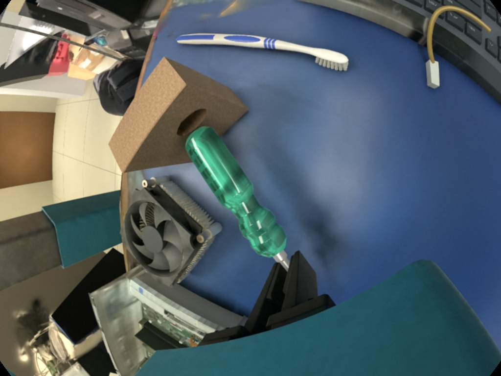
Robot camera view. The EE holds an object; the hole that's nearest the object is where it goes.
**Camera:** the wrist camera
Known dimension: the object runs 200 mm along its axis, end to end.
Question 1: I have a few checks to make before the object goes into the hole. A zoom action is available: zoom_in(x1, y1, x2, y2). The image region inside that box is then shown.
zoom_in(120, 90, 280, 250)
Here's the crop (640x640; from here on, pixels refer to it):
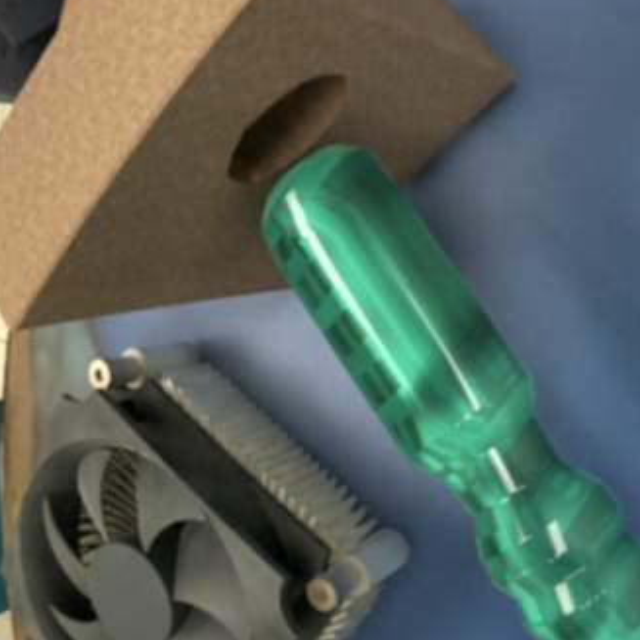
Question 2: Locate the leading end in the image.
x=303, y=177
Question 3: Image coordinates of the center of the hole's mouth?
x=287, y=129
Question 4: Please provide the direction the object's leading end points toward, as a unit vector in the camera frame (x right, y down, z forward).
[-0.58, -0.81, 0.01]
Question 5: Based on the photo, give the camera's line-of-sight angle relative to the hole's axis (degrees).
62°
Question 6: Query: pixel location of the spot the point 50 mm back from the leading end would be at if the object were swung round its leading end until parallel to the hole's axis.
x=473, y=410
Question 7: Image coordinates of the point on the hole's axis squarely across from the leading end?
x=302, y=149
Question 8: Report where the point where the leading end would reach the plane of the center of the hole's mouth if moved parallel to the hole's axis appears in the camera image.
x=289, y=157
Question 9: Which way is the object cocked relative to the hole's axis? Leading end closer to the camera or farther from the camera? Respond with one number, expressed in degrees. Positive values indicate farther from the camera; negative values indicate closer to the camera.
-4
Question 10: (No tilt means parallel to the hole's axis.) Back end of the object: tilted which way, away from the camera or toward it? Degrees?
Away from the camera, 4°
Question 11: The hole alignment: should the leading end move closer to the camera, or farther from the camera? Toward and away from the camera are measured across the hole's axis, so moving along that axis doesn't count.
Closer
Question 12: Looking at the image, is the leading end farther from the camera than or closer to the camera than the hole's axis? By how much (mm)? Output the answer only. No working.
Farther, 9.1 mm
